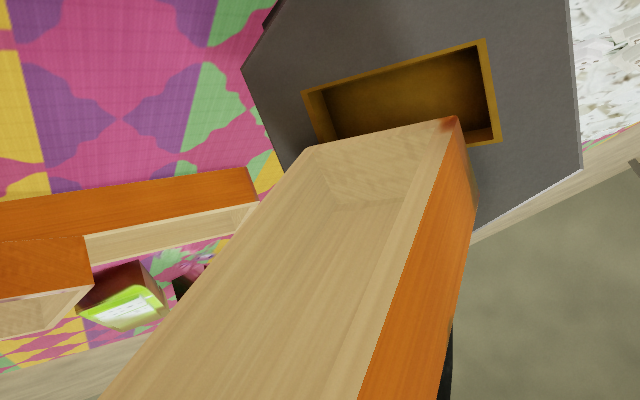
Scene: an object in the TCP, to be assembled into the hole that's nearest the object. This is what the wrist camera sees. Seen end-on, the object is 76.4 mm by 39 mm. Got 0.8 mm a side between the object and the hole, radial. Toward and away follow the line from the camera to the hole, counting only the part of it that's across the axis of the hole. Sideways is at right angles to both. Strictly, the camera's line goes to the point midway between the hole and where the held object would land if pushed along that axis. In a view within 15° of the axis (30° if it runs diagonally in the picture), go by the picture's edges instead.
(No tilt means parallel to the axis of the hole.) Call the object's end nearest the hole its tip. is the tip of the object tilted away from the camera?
no
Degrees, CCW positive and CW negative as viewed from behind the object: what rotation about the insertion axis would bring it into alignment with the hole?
-2.2°
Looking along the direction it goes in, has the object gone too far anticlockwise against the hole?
Yes
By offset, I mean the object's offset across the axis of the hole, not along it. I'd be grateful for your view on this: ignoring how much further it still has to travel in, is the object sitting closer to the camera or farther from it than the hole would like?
farther
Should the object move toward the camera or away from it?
toward
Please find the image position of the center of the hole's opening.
(395, 114)
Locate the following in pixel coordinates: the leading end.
(387, 167)
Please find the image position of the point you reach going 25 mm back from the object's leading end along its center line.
(371, 199)
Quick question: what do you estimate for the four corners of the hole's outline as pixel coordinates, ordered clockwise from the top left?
(306, 92), (476, 44), (493, 139), (334, 167)
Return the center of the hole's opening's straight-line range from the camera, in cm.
19.3 cm
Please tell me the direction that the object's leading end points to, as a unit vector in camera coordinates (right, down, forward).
[0.40, -0.60, 0.69]
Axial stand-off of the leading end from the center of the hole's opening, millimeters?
7.5 mm
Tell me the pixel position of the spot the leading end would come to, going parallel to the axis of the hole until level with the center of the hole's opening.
(391, 161)
